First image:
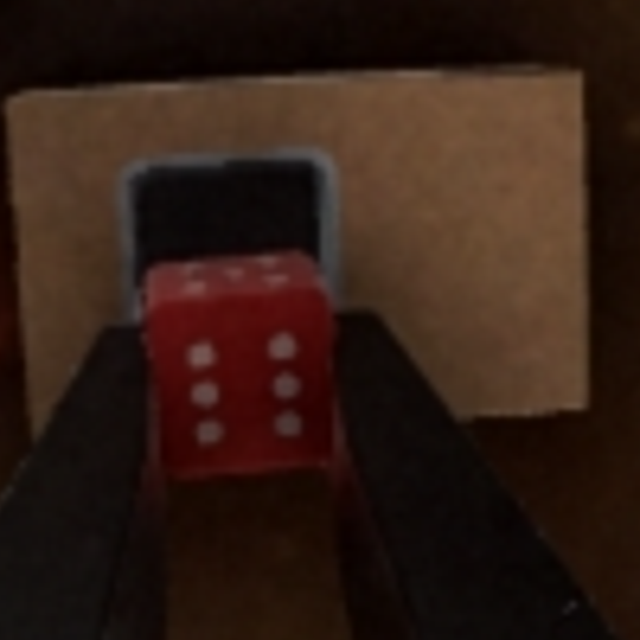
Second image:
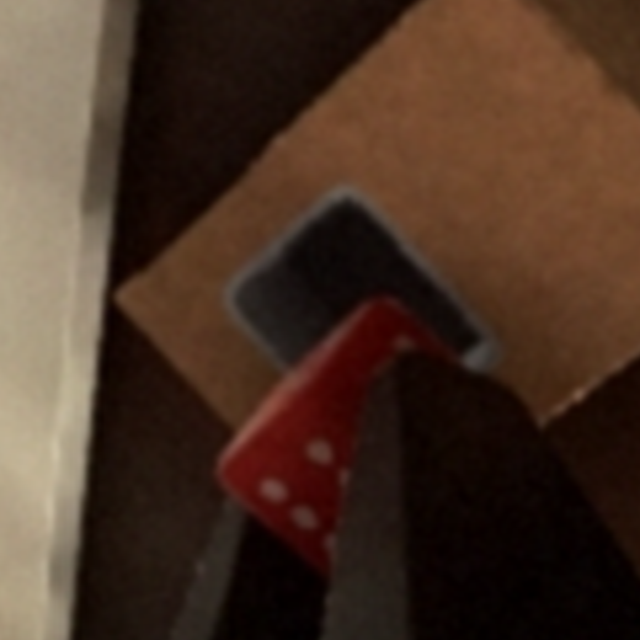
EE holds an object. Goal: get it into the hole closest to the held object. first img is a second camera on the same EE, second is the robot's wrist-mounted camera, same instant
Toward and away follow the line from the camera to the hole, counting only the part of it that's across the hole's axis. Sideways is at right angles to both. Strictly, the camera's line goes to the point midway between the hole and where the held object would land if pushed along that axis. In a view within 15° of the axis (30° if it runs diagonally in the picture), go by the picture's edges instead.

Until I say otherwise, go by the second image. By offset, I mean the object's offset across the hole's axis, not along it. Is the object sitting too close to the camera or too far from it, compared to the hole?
Too far
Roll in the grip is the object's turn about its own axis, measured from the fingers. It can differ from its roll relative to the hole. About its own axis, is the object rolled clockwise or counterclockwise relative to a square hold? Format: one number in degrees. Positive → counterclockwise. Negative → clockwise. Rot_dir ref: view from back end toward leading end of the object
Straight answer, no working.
2
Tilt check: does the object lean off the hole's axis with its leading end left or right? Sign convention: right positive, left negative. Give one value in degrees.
-5
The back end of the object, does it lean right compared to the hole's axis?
yes
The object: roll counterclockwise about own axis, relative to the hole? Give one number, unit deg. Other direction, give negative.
2
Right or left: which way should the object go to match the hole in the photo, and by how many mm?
Left, 6 mm
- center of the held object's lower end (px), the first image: (235, 336)
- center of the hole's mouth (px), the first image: (232, 262)
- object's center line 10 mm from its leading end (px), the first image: (242, 373)
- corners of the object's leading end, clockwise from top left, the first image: (142, 262), (313, 246), (324, 407), (160, 424)
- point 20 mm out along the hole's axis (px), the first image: (244, 306)
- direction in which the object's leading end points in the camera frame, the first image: [-0.07, -0.27, 0.96]
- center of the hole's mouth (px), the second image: (357, 324)
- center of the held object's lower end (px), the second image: (400, 391)
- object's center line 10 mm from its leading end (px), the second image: (350, 466)
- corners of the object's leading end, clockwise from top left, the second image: (282, 375), (385, 282), (523, 406), (413, 492)
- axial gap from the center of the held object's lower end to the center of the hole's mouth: 2 mm
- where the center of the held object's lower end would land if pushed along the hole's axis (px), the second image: (409, 381)
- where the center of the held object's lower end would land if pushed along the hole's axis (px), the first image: (234, 332)
